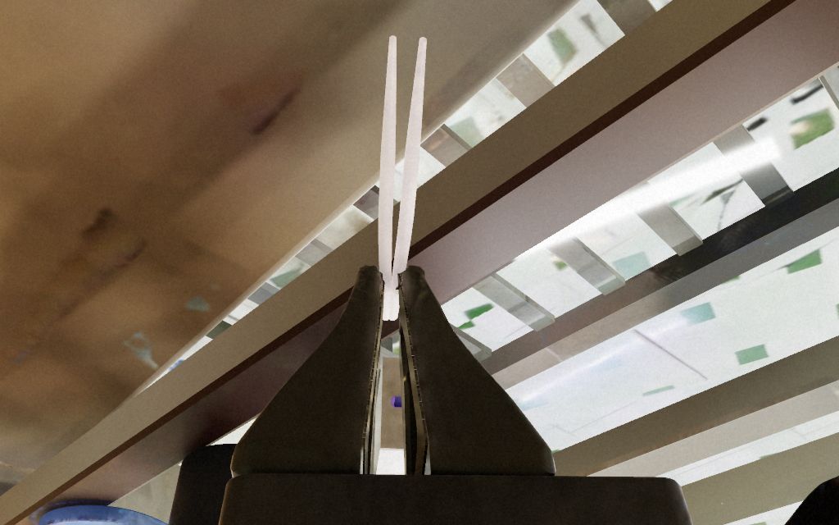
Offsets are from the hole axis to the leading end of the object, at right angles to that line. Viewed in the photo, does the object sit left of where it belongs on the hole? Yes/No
Yes
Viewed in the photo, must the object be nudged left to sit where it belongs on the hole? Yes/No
No
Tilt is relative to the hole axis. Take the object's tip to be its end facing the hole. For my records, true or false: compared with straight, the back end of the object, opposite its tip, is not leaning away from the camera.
True
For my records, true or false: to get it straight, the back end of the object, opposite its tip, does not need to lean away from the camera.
False
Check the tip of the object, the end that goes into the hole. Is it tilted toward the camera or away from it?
Away from it
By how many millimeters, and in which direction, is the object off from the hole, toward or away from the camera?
1.4 mm toward the camera
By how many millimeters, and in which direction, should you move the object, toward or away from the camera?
1.4 mm away from the camera
